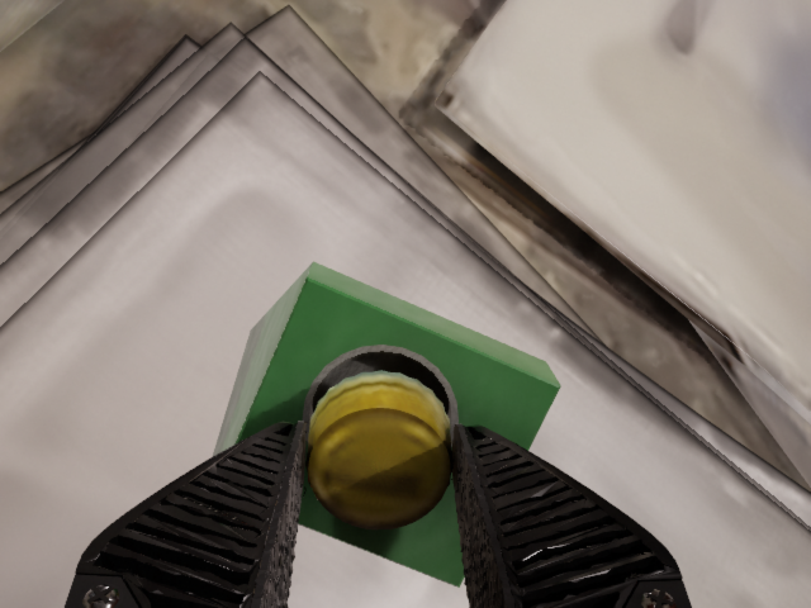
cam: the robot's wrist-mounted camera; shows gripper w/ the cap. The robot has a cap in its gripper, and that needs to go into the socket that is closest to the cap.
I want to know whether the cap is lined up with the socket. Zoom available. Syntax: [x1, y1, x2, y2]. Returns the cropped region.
[260, 310, 510, 560]
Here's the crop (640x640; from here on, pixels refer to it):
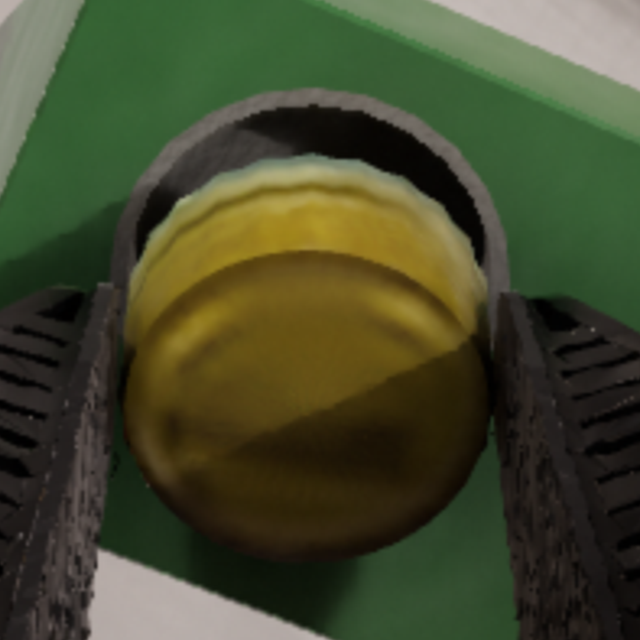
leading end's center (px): (307, 317)
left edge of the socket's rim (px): (126, 280)
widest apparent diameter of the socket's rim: 366 px
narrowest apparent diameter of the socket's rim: 344 px
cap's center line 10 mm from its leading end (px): (307, 385)
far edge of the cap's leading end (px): (306, 472)
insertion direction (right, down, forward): [-0.02, -0.22, 0.97]
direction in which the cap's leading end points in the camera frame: [-0.02, -0.37, 0.93]
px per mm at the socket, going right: 12.6
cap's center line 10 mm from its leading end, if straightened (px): (307, 366)
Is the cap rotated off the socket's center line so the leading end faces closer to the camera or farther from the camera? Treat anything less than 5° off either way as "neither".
closer
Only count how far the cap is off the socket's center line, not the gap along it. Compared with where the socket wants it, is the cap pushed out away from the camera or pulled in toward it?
Pushed out
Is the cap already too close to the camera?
No
